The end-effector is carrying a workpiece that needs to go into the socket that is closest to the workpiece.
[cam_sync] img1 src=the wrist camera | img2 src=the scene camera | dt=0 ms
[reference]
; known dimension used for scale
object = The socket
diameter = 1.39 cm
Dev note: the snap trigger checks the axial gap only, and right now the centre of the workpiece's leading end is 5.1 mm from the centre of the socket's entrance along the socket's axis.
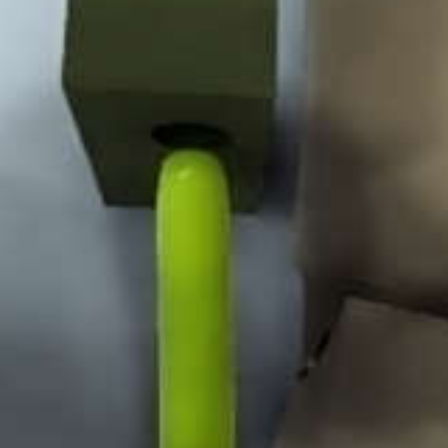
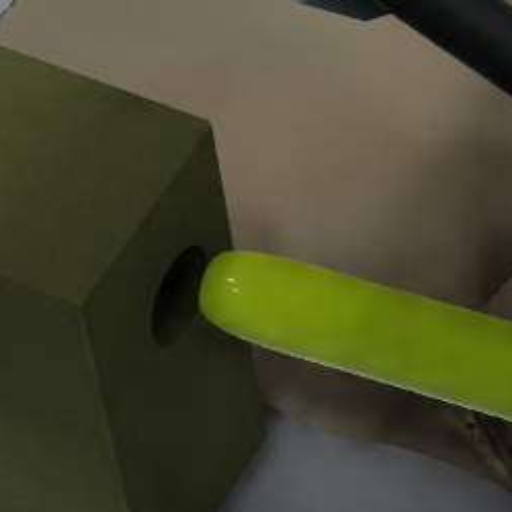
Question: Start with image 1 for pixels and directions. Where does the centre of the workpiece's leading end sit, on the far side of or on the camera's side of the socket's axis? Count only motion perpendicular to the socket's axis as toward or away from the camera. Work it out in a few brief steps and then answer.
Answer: Image 1: leading end at [191, 155], socket at [191, 136]
Image 2: leading end at [210, 283], socket at [179, 295]
Let g be the gap along the axis, d the offset away from image 1's camera, and s the offset to the right in image 1
s ≈ 0.2 mm
In image 1 it looks 3.1 mm out along the axis: 0.94 g + 0.34 d = 3.1
In image 2 it looks -2.9 mm across the axis (down is positive): 0.57 d - 0.82 s = -2.9
Solving: g = 5.0 mm, d = -4.8 mm
=> camera's side

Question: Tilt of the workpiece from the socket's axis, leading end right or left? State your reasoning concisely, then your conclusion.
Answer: Leading end at [191, 155]
30 mm back along its center line: [196, 333]
If it were straight, that would be at [181, 333]
The difference has a component of 15.7 px right
At about 6.25 px/mm, that's 15.7 / 6.25 = 2.5 mm
Its back end leans asin(2.5 / 30) = 5° that way, so its leading end points left
=> left

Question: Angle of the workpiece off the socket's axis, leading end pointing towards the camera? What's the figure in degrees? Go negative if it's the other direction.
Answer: -1
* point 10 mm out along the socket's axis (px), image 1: [188, 192]
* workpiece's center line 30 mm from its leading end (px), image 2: [425, 345]
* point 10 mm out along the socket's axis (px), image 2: [246, 321]
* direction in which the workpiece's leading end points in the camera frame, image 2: [-0.88, -0.25, 0.40]
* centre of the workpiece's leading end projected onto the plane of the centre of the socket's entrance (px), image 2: [176, 270]
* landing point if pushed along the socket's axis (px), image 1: [192, 127]
